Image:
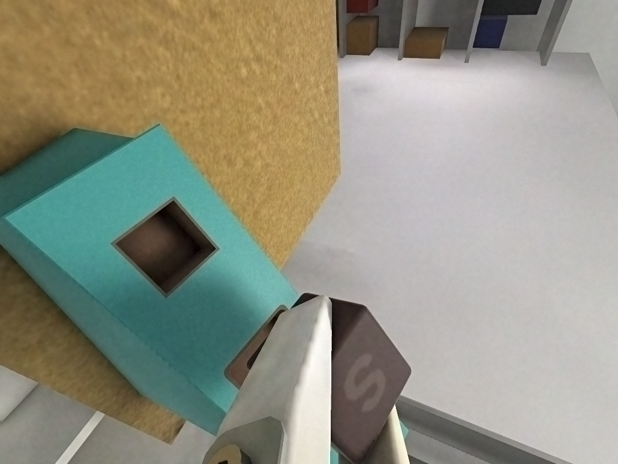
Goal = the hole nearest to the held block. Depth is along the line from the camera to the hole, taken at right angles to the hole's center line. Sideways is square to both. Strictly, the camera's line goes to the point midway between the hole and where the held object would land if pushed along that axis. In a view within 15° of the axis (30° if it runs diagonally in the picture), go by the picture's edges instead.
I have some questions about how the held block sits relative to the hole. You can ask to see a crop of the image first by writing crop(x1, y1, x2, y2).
crop(150, 194, 420, 464)
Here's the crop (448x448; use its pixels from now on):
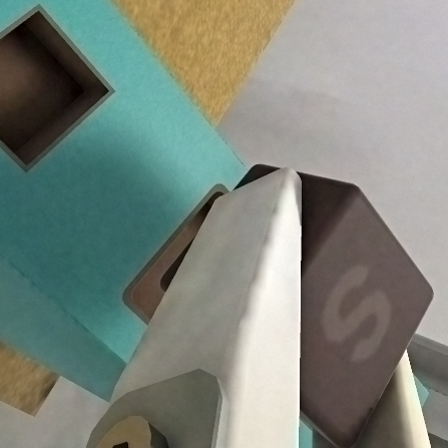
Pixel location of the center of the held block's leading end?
[250, 264]
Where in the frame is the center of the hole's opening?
[214, 280]
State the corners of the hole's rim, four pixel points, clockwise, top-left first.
[218, 187], [286, 267], [210, 375], [126, 296]
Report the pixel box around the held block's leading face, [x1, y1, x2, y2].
[152, 159, 327, 371]
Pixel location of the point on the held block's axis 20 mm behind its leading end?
[310, 294]
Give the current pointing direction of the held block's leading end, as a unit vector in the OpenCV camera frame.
[-0.57, 0.04, 0.82]
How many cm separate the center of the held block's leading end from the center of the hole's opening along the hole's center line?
2.66 cm
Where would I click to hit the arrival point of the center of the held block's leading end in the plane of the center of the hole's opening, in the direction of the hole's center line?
[192, 235]
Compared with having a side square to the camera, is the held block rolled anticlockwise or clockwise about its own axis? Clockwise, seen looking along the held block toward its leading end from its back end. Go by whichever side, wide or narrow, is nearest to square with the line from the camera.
Clockwise
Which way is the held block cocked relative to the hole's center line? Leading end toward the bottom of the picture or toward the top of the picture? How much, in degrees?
Up, 0.5 deg
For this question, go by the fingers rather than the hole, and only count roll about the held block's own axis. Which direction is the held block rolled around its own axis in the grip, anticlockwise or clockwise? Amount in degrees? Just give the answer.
Anticlockwise, 0.6 deg
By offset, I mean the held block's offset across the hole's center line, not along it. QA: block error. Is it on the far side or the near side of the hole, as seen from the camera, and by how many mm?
Near side, 12.3 mm
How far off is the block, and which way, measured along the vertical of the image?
6.8 mm toward the top
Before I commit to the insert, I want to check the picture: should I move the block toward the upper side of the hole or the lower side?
Move it toward the lower side in the picture.
